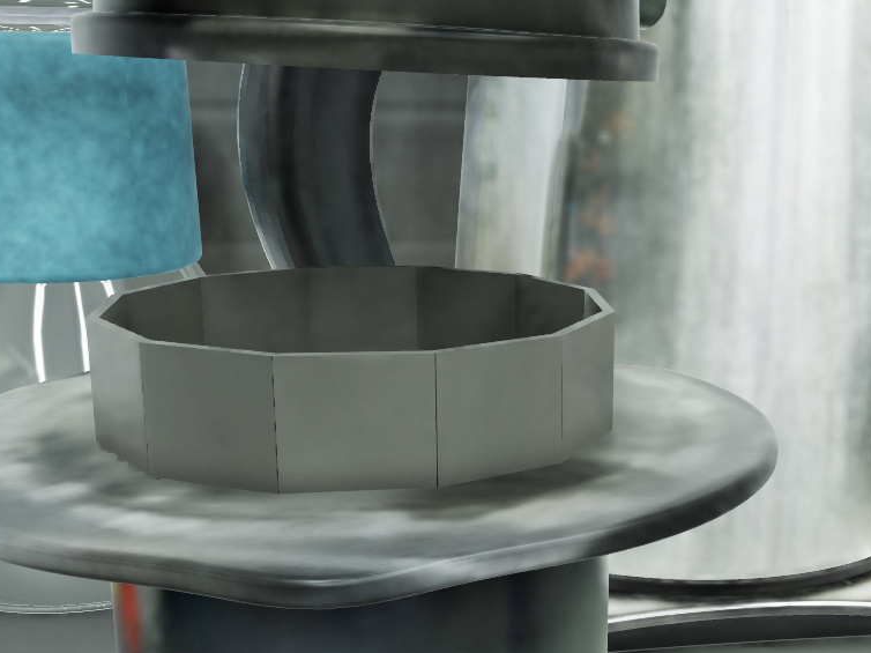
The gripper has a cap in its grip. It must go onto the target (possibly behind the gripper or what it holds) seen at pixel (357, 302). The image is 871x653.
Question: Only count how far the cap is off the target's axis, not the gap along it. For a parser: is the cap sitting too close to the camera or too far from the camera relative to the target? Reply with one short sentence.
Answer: It is too far from the camera.
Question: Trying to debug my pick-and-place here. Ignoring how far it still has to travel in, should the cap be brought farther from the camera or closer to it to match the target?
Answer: Closer
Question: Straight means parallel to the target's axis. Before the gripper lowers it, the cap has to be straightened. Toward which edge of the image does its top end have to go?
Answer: Left
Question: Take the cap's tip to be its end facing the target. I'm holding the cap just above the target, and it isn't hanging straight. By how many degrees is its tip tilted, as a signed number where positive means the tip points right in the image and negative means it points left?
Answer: -2°
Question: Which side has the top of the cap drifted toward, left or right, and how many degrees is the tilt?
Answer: Right, 2°
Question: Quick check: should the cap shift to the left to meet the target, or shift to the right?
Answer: It should shift to the left.
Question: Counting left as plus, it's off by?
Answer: -2.9 mm
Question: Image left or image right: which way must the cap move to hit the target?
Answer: Image left
